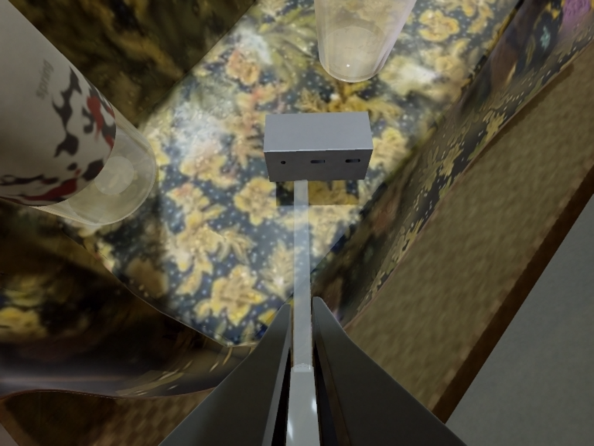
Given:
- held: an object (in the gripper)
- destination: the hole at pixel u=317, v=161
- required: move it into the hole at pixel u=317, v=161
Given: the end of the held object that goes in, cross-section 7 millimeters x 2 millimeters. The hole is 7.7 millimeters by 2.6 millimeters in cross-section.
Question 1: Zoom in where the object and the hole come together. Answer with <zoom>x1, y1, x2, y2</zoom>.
<zoom>250, 140, 350, 240</zoom>
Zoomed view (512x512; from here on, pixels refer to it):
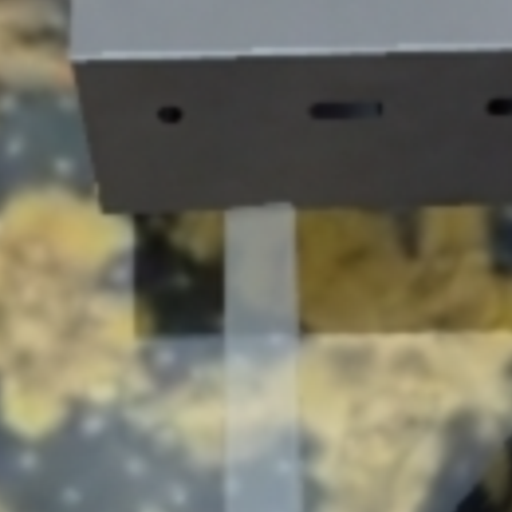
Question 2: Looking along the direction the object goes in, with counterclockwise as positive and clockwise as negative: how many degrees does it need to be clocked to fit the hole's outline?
-9°
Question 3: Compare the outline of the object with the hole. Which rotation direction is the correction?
Clockwise
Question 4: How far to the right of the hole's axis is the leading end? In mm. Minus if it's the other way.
-9.0
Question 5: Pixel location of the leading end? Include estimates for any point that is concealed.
[259, 209]
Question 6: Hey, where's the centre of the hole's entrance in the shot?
[346, 110]
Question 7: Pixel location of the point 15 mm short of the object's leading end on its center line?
[261, 341]
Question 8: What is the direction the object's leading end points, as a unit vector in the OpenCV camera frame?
[-0.01, -0.89, 0.45]
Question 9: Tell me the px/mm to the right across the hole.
9.8
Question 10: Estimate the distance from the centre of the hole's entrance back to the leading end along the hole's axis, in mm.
11.9
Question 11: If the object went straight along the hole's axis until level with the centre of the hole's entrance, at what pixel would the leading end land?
[258, 112]
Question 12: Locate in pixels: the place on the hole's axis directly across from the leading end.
[350, 207]
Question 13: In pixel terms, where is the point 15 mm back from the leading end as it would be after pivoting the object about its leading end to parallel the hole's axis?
[261, 341]
